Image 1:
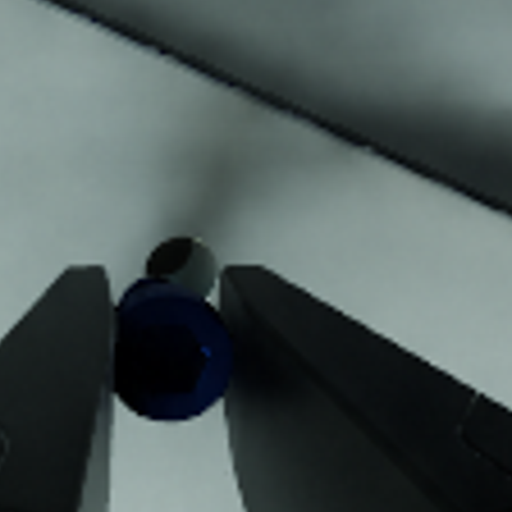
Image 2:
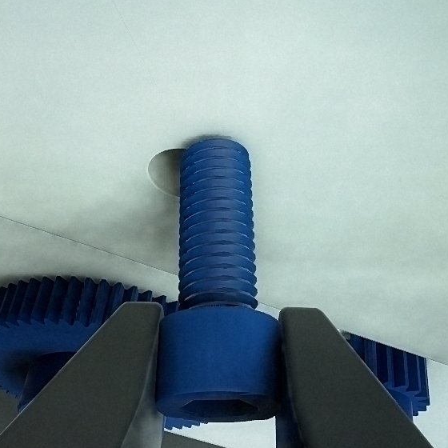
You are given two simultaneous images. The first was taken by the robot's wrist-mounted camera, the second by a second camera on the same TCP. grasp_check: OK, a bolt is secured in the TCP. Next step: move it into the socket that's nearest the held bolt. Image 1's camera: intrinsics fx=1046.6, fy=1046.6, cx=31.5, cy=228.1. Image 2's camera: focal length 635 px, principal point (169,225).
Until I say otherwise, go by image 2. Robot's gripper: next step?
Swing the bolt's back end 8 degrees left and 7 degrees to the near side, pivoting on its leading end. Shift the bolt 3.3 mm left and 4.7 mm to the far side. Then guide it straight in.
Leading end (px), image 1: (151,308)
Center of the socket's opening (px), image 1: (181,272)
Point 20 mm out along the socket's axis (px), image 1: (221,323)
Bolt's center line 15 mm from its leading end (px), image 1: (159,332)
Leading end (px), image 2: (215,159)
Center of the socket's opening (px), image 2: (184,175)
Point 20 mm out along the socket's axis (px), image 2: (158,320)
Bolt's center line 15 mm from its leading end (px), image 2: (217,278)
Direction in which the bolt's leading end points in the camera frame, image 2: [0.02, -0.88, 0.48]
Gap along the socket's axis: 1.0 mm
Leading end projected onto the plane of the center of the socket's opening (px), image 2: (216,153)
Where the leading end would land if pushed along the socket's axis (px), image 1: (150,306)
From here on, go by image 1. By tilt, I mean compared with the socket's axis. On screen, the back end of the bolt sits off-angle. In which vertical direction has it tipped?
Up
